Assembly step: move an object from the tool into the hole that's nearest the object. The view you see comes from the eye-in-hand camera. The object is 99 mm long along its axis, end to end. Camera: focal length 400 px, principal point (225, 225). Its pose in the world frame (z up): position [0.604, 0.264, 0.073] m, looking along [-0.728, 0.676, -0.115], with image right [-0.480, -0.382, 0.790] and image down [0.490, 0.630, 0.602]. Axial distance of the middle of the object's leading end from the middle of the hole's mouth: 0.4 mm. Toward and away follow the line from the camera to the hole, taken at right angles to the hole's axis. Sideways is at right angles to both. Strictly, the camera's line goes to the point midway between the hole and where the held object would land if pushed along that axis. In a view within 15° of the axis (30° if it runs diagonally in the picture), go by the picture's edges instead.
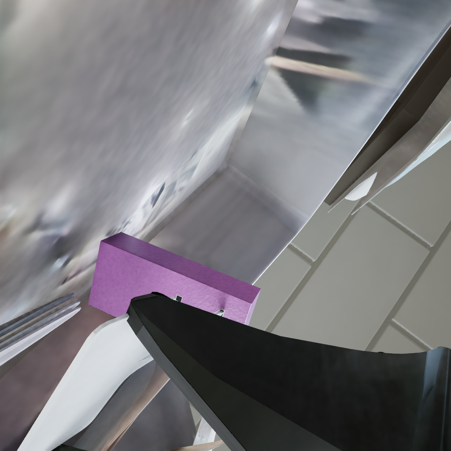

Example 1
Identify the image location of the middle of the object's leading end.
(221, 313)
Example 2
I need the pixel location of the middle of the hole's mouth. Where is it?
(218, 315)
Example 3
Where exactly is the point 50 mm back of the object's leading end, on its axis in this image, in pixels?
(157, 349)
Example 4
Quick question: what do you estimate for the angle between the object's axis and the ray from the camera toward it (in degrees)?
32 degrees
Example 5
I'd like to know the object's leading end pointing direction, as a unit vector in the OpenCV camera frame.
[0.45, -0.06, 0.89]
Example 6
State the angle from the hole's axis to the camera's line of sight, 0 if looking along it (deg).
32 degrees
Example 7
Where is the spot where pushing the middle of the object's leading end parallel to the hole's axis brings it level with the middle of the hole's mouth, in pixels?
(221, 312)
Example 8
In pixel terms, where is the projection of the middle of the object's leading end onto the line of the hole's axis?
(217, 316)
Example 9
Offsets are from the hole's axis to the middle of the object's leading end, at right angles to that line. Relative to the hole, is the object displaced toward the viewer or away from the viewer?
Toward the viewer
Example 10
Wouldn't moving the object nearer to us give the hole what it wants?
No
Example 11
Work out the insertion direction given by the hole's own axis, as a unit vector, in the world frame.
[-0.93, 0.37, 0.00]
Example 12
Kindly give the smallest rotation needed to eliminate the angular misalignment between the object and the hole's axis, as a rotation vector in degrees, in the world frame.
[-5, -12, 2]
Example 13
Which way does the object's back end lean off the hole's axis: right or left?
Left
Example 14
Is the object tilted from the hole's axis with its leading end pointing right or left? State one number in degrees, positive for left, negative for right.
-12
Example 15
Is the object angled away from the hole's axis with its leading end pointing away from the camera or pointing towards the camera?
Away
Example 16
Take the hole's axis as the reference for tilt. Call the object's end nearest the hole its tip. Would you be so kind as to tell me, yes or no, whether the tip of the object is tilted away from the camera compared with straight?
Yes
